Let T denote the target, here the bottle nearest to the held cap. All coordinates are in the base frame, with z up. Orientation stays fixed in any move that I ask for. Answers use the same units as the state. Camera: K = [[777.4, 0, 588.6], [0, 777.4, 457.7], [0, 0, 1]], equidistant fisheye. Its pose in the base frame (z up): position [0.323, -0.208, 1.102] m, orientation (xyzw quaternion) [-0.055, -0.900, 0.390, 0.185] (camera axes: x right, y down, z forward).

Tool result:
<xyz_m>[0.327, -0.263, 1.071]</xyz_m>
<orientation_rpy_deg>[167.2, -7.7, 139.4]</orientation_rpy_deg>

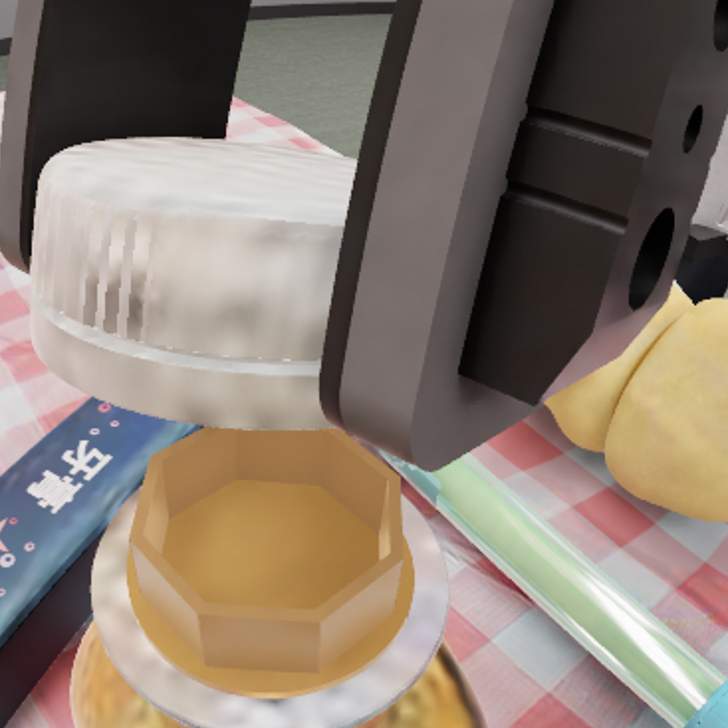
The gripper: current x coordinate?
0.327 m

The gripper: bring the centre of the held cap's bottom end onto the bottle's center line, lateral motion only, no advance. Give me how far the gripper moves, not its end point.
[-0.002, -0.003, 0.000]

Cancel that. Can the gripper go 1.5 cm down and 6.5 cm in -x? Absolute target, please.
[0.262, -0.263, 1.056]
